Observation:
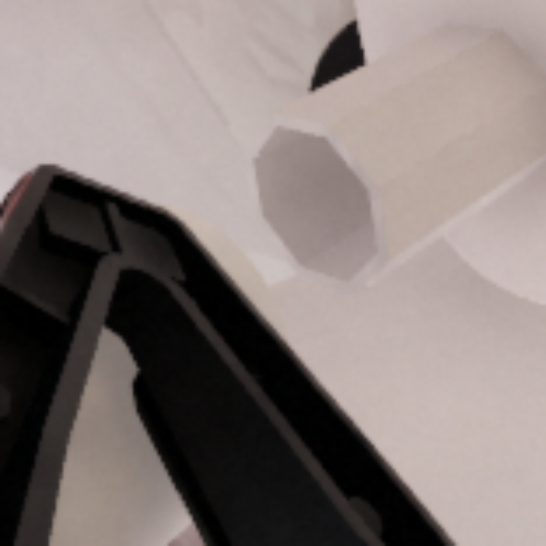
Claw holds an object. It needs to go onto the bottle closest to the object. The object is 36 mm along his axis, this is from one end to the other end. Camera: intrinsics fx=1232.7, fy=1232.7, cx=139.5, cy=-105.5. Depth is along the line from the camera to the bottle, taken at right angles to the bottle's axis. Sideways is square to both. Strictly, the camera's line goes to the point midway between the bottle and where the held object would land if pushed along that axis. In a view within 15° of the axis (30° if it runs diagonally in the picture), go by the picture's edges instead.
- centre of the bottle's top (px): (312, 204)
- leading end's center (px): (160, 343)
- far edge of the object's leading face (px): (66, 400)
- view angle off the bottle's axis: 51°
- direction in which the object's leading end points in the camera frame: [0.52, -0.02, 0.85]
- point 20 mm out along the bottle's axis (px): (176, 286)
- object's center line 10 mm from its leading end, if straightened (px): (74, 397)
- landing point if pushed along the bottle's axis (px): (348, 224)

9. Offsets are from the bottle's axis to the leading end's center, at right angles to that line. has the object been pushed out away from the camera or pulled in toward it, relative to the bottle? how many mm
pulled in toward the camera, 3.3 mm

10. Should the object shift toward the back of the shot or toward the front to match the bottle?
Toward the back

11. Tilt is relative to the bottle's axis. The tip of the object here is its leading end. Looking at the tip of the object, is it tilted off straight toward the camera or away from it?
Away

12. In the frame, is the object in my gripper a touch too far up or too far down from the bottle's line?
down
